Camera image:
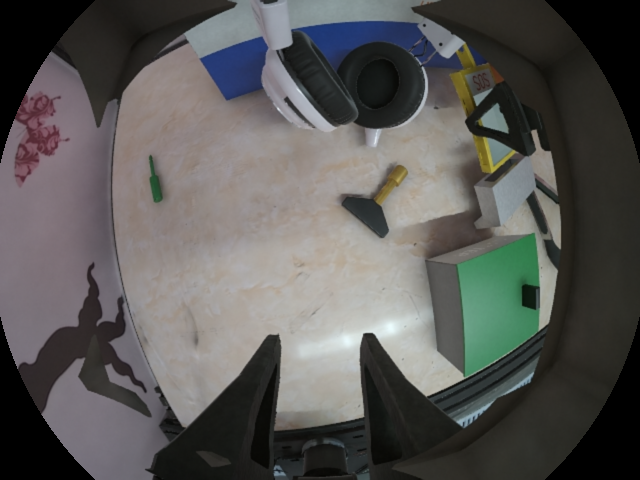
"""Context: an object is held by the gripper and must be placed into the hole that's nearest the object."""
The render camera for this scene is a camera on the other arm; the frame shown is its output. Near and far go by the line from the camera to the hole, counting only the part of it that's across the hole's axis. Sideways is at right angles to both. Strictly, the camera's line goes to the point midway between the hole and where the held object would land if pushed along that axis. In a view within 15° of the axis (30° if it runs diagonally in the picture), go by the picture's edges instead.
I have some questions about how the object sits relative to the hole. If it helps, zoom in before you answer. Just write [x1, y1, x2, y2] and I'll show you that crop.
[330, 10, 550, 230]
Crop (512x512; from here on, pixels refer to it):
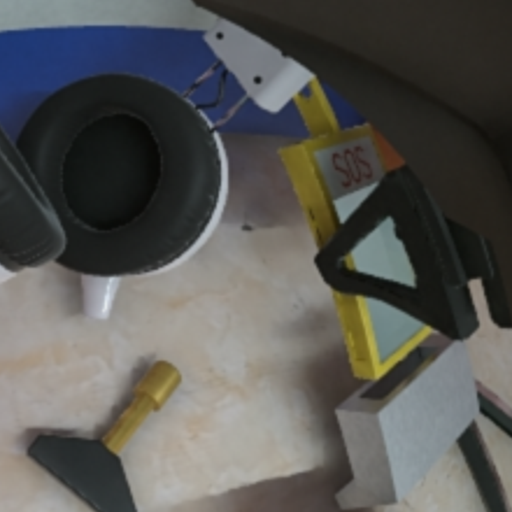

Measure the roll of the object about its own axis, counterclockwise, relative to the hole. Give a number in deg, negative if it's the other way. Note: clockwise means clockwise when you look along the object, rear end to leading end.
+1

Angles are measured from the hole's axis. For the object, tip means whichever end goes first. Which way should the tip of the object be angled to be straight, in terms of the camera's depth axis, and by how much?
Toward the camera, 4°

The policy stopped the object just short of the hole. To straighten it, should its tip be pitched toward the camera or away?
Its tip should be pitched toward the camera.

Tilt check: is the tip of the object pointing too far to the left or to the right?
left

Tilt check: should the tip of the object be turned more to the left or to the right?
right

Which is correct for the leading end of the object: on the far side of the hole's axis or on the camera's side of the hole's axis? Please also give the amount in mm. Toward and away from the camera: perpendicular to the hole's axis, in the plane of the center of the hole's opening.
Hard to tell from this view: probably between 0 mm and 15 mm to the far side. A closer look or another angle would help.

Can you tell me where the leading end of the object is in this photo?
[395, 353]

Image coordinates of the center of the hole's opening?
[402, 370]

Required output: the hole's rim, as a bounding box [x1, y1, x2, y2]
[357, 346, 440, 400]

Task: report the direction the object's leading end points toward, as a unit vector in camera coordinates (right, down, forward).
[0.49, 0.77, 0.41]

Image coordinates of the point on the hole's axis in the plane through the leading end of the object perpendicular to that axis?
[397, 354]

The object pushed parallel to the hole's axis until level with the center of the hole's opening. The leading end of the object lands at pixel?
[400, 369]
